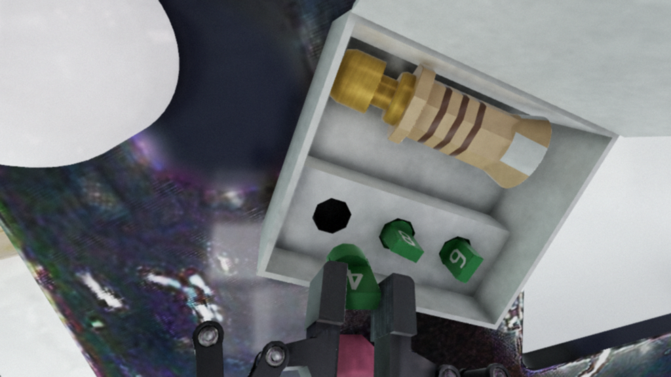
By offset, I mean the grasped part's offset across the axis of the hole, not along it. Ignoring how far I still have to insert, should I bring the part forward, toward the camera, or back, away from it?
I should bring it forward.
